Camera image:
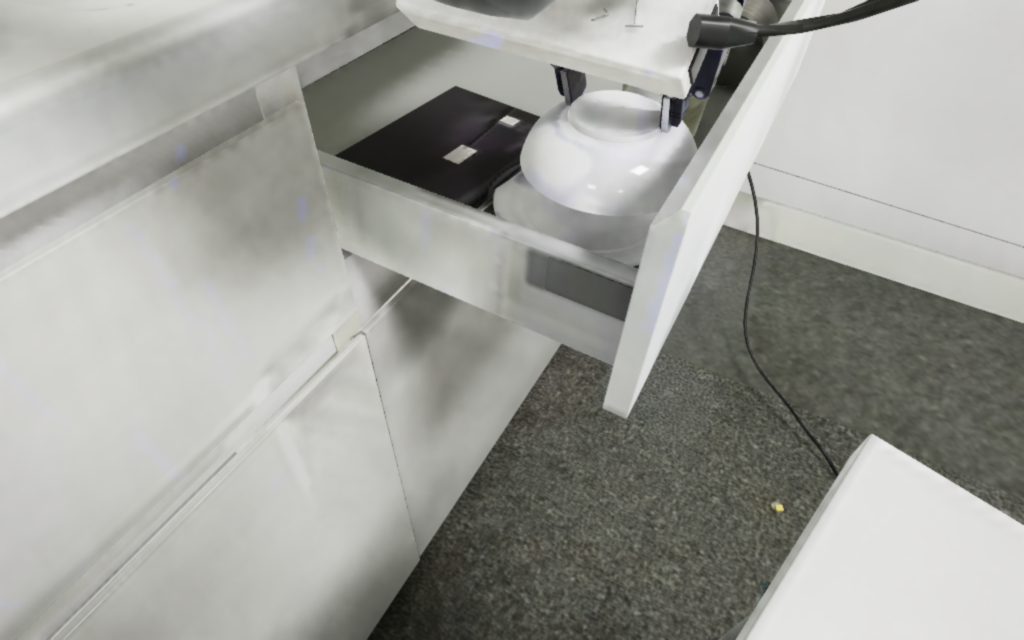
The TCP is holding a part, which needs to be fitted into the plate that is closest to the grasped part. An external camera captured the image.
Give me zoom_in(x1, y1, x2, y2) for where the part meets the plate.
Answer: zoom_in(400, 0, 800, 400)
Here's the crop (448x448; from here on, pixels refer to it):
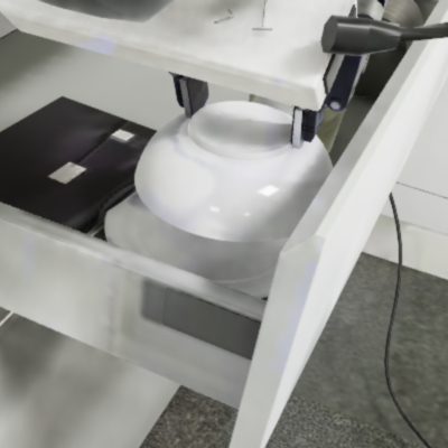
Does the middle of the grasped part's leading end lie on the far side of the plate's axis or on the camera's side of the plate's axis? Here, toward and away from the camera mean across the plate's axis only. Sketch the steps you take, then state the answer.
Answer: Leading end at x=234, y=180, plate at x=214, y=224
Gap along the axis ≈ 51.6 mm
Pushed straight in, it lands at x=223, y=242
Its miss has a component of 16.4 px towards the camera
Scale that way ≈ 0.81 px/mm
Offset = 16.4 / 0.81 = 20.2 mm
Answer: Camera's side
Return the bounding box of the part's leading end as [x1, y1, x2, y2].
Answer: [134, 130, 335, 241]
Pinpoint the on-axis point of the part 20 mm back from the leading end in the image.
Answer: x=238, y=153
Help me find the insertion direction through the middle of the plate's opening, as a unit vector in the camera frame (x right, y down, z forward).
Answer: [-0.02, 0.68, 0.74]
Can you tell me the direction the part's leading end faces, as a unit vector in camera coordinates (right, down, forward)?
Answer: [-0.01, 0.67, 0.74]
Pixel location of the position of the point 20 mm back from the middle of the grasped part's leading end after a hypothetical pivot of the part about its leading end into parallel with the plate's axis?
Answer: x=238, y=153
